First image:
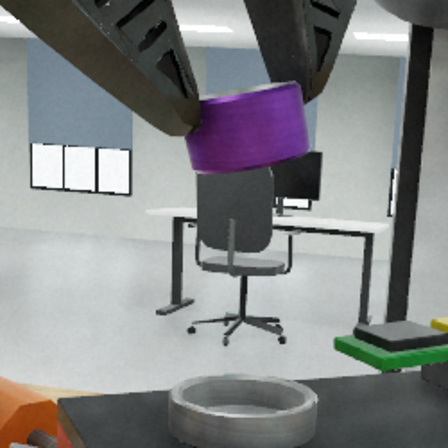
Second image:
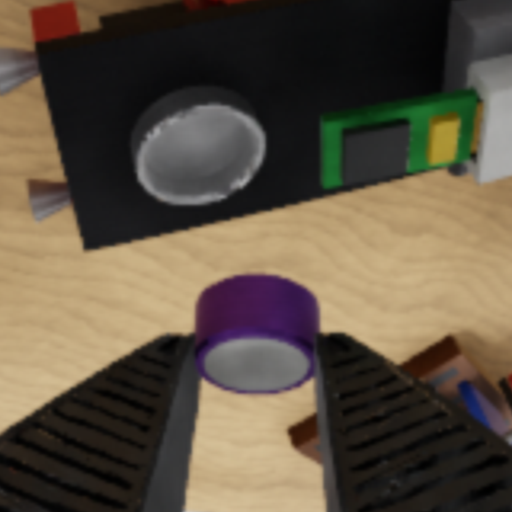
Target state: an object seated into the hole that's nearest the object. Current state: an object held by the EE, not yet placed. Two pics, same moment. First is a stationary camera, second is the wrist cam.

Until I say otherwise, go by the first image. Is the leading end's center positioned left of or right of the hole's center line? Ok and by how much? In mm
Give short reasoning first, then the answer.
Leading end at (252, 161), hole at (244, 392)
Gap along the axis ≈ 35.4 mm
Pushed straight in, it lands at (242, 389)
Its miss has a component of 2.5 px left
Scale that way ≈ 6.37 px/mm
Offset = 2.5 / 6.37 = 0.4 mm
So: left, 0.4 mm

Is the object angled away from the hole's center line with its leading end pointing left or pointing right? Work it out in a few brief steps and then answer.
Leading end at (252, 161)
10 mm back along its center line: (238, 91)
If it were straight, that would be at (255, 90)
The difference has a component of 17.0 px left
At about 6.96 px/mm, that's 17.0 / 6.96 = 2.4 mm
Its tail end leans asin(2.4 / 10) = 14° that way, so its leading end points right
So: right

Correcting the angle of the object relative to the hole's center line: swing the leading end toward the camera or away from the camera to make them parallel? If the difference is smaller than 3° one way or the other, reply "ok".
toward

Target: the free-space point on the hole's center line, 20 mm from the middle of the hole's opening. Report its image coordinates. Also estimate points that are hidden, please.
(250, 265)

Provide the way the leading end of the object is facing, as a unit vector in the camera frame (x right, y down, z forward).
[0.16, 0.91, 0.38]

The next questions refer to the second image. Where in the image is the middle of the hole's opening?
(201, 158)

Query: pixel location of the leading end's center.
(257, 307)

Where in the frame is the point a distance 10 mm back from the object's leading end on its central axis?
(256, 365)

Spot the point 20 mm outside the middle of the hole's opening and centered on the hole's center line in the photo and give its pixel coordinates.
(229, 241)

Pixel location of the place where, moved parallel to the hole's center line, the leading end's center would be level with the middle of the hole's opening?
(203, 149)

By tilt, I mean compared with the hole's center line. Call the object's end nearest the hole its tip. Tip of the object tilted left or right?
Right
